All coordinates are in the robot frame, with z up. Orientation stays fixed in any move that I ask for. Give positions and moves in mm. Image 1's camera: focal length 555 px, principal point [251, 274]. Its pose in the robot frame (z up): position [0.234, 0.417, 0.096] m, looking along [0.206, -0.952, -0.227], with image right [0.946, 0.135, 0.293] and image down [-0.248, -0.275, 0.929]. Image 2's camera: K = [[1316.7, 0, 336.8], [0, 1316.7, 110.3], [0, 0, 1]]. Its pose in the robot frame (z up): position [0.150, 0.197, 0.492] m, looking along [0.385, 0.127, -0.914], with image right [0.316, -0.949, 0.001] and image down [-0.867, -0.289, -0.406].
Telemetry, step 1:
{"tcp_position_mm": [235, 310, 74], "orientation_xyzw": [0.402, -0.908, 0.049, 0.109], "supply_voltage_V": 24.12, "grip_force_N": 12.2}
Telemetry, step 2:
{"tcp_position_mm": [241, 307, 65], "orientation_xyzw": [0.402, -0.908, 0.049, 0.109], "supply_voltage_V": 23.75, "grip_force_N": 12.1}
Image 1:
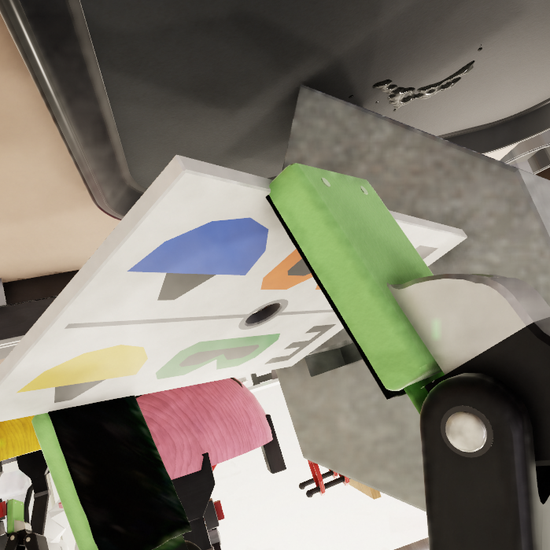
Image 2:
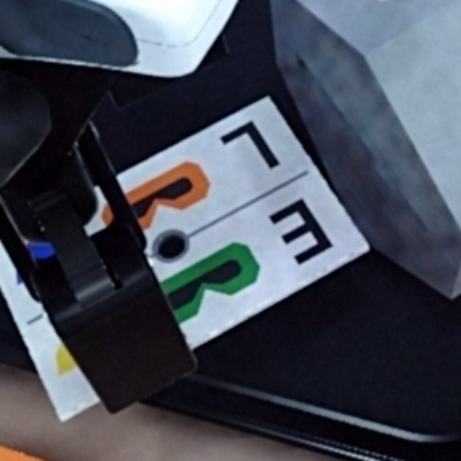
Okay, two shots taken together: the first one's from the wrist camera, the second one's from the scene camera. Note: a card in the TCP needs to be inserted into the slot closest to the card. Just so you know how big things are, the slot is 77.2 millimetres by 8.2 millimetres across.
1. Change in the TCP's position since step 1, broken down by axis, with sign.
[6, -3, -9]

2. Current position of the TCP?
[241, 307, 65]
